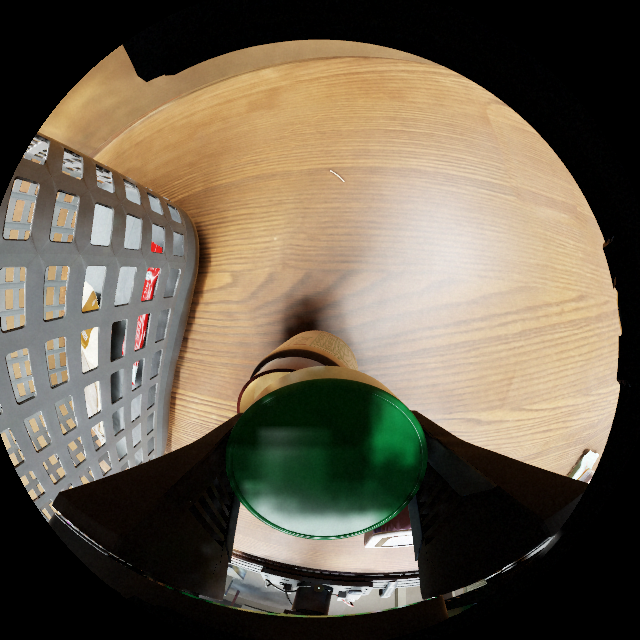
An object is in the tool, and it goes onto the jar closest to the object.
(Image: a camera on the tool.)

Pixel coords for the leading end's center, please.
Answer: [326, 448]
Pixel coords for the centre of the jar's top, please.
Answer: [290, 423]
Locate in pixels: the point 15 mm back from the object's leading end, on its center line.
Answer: [327, 469]
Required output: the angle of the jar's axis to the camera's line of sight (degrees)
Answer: 37
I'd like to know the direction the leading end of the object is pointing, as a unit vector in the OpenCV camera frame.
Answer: [-0.01, 0.04, 1.00]
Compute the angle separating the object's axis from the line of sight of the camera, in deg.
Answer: 29
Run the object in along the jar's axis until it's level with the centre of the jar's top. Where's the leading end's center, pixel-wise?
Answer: [332, 419]
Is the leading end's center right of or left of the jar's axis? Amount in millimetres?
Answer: 18.5 mm right
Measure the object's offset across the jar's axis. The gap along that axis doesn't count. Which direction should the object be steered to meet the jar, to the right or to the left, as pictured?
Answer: It should be steered to the left.
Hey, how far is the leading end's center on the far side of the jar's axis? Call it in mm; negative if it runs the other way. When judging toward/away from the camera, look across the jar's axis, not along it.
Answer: -10.8
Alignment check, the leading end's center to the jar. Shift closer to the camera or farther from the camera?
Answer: farther
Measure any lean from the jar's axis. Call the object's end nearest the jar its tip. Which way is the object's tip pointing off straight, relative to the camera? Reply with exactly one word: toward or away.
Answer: away
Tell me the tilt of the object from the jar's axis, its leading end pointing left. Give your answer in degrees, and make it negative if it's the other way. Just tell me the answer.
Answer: 6
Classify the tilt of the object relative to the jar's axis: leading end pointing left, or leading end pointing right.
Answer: left
